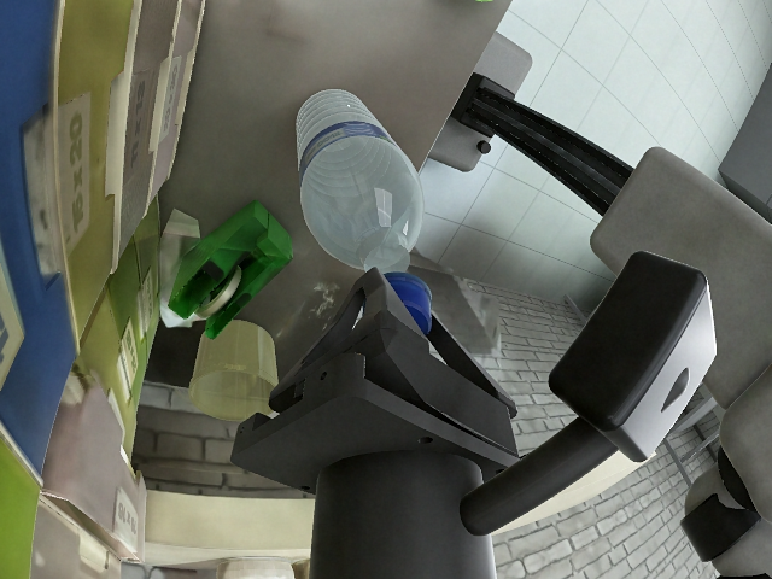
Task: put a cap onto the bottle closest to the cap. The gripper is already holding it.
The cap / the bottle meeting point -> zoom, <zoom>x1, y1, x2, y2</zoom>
<zoom>320, 200, 480, 360</zoom>
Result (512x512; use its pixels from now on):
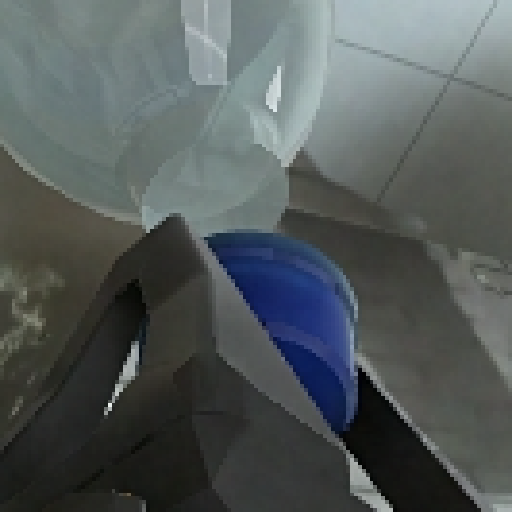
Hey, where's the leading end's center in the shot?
(246, 317)
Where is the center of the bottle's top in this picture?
(216, 202)
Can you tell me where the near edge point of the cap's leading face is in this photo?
(217, 232)
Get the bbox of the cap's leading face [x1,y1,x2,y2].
[137, 230, 356, 394]
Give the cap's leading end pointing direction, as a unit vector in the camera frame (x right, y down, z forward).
[0.04, -0.65, 0.76]
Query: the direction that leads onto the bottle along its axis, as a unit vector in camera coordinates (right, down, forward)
[-0.23, -0.65, 0.73]
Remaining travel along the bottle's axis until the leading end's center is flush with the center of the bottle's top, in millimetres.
23 mm
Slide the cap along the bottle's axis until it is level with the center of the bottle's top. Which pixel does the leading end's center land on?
(214, 229)
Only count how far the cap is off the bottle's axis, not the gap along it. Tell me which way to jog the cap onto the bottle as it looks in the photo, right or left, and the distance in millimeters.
Right, 2 millimeters
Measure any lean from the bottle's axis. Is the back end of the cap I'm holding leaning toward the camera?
Yes.
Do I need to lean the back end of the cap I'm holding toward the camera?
No.
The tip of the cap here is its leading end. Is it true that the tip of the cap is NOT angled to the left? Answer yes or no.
yes
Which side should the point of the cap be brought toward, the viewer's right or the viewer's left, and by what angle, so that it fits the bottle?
The viewer's left, 14°
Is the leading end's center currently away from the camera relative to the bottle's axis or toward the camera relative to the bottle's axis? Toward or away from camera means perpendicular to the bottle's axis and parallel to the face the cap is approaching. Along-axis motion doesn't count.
Away
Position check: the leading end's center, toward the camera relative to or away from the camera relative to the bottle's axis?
Away
